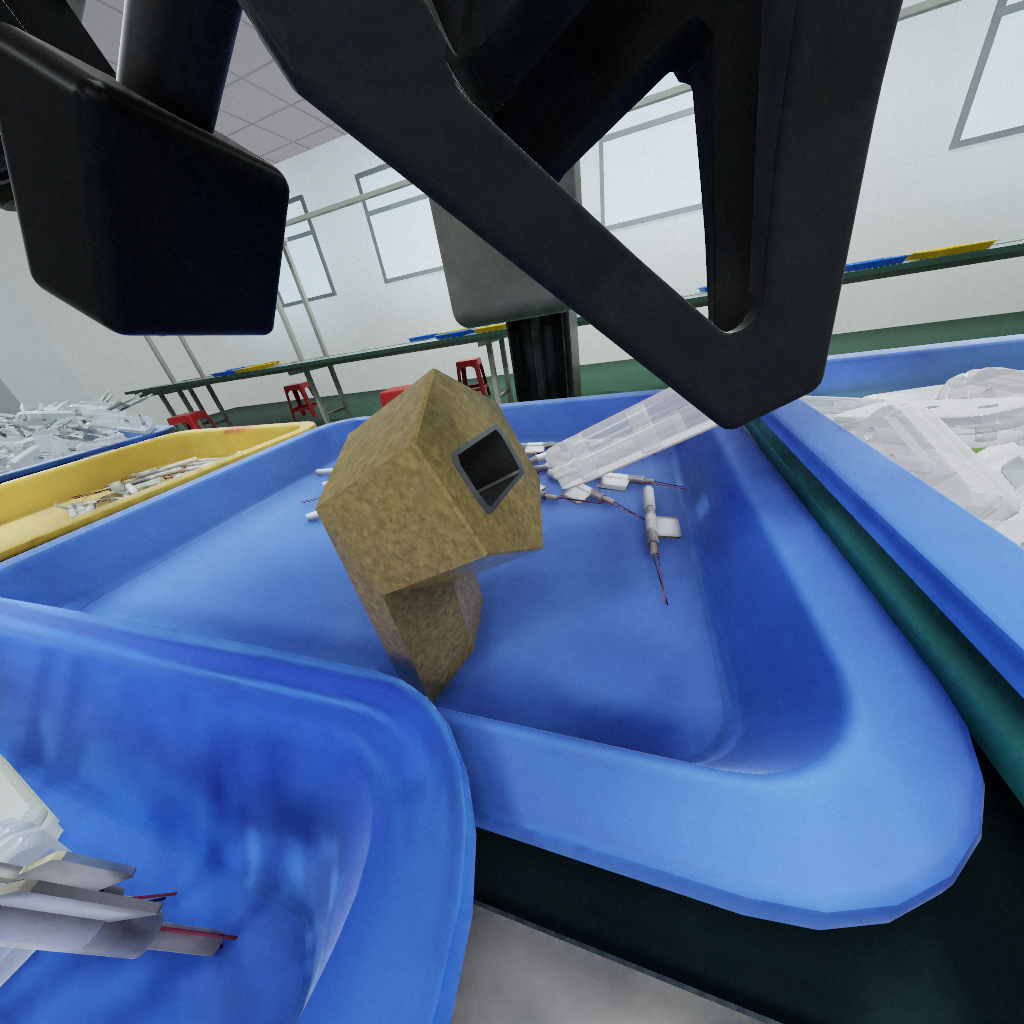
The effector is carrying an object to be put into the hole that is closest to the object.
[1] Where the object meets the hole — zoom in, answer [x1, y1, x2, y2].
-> [430, 340, 790, 700]
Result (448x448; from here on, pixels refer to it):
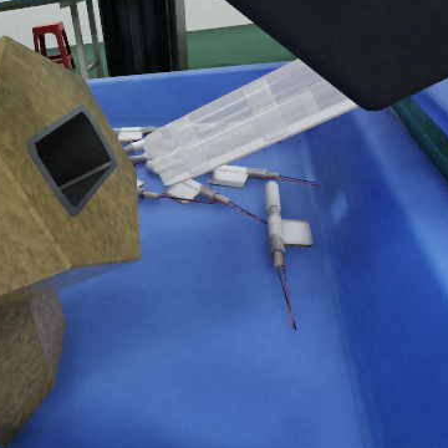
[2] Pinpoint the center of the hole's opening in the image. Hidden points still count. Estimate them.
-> (78,154)
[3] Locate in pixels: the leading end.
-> (153,162)
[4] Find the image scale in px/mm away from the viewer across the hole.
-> 2.6
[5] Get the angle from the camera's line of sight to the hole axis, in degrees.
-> 62.4
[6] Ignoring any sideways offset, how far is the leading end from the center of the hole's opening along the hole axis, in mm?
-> 8 mm
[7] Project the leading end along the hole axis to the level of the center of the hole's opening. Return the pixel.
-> (118,179)
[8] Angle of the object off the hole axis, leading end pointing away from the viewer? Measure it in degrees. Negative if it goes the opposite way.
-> -3.6
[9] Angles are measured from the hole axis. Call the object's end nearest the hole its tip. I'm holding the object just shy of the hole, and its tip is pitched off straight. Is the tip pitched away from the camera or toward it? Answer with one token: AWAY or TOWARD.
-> TOWARD
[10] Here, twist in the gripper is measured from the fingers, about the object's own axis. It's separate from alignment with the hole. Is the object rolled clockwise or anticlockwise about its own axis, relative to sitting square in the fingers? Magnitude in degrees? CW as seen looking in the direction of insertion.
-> 13.1 deg clockwise
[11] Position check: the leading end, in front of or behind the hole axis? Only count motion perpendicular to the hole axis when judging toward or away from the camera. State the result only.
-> behind
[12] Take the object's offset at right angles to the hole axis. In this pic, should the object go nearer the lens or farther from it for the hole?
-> Nearer
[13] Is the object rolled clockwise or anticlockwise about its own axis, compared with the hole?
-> clockwise
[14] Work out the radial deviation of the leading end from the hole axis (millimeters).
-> 13
